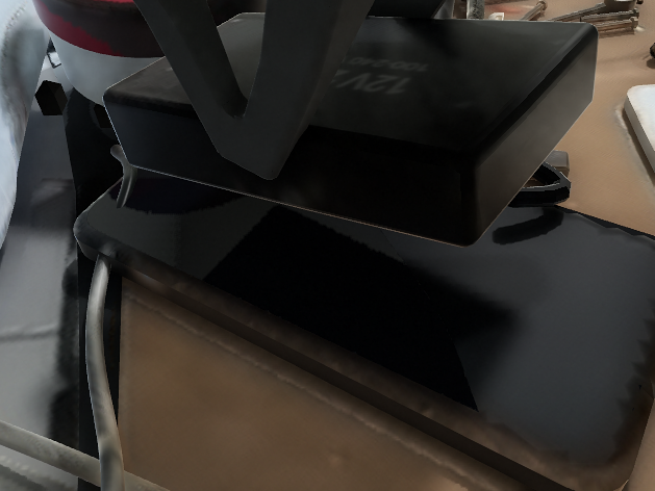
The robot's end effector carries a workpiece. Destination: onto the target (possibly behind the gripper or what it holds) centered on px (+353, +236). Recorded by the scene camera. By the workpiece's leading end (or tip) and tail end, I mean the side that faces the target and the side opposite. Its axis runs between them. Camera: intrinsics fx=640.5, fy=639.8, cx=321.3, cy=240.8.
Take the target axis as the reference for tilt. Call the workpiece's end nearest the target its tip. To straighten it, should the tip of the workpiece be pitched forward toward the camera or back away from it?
The tip should be pitched back away from the camera.
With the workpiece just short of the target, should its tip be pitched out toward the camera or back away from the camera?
Back away from the camera
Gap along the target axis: 33.1 mm
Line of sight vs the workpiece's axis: 62 degrees
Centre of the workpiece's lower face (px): (347, 139)
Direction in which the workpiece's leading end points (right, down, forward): [0.18, 0.79, 0.59]
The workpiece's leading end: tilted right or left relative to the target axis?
Right
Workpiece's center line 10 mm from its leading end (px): (341, 100)
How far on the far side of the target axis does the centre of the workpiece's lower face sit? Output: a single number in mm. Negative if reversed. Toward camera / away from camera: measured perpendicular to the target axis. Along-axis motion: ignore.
-0.4
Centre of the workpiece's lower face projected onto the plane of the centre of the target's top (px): (352, 237)
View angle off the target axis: 45 degrees
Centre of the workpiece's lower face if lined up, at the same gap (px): (349, 138)
